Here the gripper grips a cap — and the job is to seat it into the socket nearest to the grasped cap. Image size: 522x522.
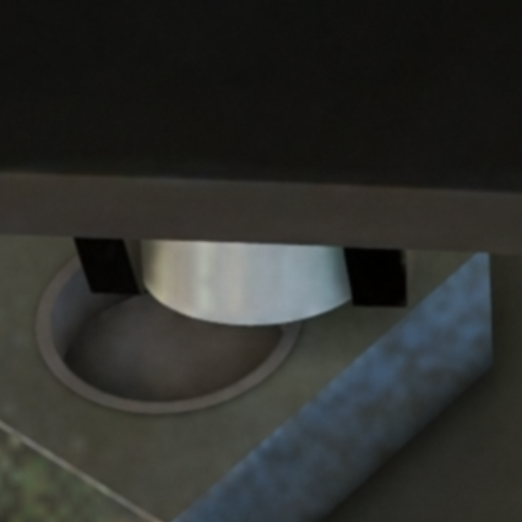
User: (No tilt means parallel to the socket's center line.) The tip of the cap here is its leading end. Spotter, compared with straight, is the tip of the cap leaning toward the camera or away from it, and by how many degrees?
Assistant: Toward the camera, 15°
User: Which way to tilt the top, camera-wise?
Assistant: Toward the camera.
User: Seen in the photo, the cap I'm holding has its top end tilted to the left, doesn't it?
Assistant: No
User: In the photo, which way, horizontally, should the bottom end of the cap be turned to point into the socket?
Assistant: Right
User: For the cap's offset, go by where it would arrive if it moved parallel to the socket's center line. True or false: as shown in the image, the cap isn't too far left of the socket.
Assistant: True
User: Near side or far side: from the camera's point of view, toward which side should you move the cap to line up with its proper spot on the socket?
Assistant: Far side
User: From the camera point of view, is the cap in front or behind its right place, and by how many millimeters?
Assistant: In front, 2.7 mm
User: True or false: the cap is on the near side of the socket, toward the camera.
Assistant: True
